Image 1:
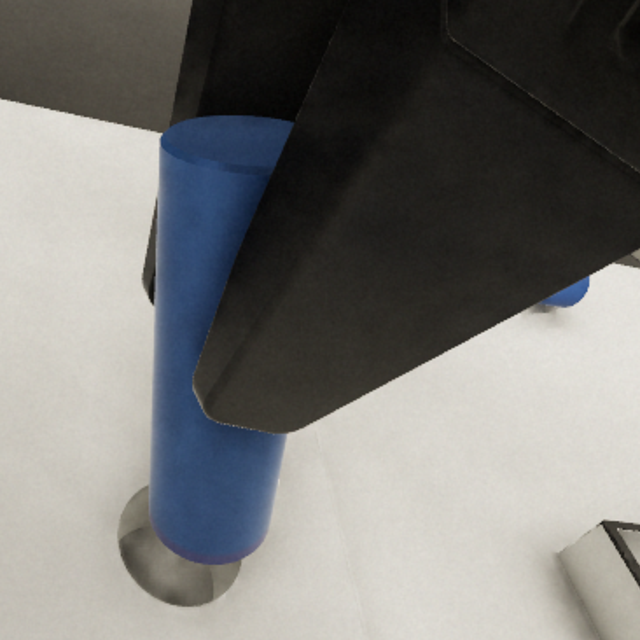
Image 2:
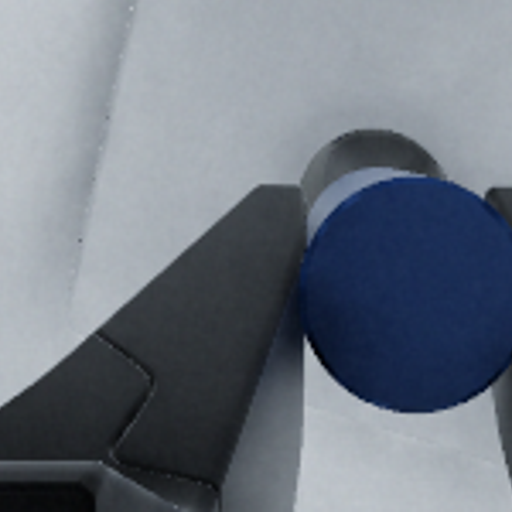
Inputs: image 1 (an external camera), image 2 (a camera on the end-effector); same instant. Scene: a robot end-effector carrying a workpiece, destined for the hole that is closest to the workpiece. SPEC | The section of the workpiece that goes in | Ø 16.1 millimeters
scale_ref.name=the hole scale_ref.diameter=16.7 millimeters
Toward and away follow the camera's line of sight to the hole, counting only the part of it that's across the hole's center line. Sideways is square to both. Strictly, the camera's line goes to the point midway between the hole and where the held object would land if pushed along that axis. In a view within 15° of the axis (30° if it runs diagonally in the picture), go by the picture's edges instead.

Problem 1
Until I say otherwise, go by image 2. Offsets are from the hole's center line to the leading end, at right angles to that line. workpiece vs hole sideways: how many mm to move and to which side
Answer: 1 mm, left

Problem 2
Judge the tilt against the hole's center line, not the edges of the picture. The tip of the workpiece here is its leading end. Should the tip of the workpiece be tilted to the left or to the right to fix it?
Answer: The tip should be tilted to the right.

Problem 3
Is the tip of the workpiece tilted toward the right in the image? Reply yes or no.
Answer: no

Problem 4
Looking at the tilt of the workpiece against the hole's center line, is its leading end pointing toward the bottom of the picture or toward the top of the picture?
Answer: down

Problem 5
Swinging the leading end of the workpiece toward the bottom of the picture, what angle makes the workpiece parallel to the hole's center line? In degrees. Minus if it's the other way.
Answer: -8

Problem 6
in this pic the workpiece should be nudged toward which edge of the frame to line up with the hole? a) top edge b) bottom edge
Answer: a

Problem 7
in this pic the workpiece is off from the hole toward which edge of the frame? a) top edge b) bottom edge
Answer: b
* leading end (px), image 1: (209, 510)
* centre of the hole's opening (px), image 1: (181, 537)
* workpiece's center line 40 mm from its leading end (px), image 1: (238, 238)
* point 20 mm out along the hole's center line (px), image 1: (224, 452)
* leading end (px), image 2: (378, 243)
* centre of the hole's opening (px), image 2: (373, 206)
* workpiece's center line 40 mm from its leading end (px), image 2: (404, 278)
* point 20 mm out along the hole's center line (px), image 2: (339, 244)
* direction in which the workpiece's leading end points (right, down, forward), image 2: [-0.01, 0.10, 0.99]
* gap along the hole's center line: 4 mm
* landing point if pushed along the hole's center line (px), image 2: (384, 235)
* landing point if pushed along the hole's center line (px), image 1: (201, 525)

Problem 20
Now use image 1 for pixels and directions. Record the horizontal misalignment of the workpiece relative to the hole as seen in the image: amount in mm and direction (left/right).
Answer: 2 mm right

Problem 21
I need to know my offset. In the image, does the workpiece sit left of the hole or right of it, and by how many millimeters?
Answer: Right of it, 2 mm
